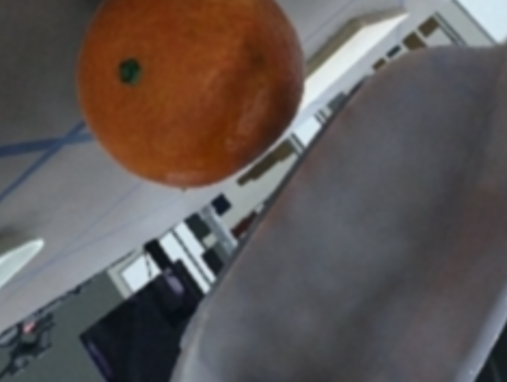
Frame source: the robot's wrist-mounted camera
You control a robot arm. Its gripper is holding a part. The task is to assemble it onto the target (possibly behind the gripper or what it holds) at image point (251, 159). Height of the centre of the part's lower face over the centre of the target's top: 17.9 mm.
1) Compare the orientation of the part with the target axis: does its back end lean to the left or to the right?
right
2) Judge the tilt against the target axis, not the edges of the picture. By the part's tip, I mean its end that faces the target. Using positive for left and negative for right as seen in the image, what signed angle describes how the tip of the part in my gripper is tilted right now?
15°
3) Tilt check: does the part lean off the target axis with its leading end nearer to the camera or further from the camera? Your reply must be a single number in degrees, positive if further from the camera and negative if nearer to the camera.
6
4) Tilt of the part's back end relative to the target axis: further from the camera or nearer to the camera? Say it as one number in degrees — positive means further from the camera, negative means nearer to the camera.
-6
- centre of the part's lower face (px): (283, 202)
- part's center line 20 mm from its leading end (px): (333, 240)
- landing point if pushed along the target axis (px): (250, 159)
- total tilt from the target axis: 16 deg
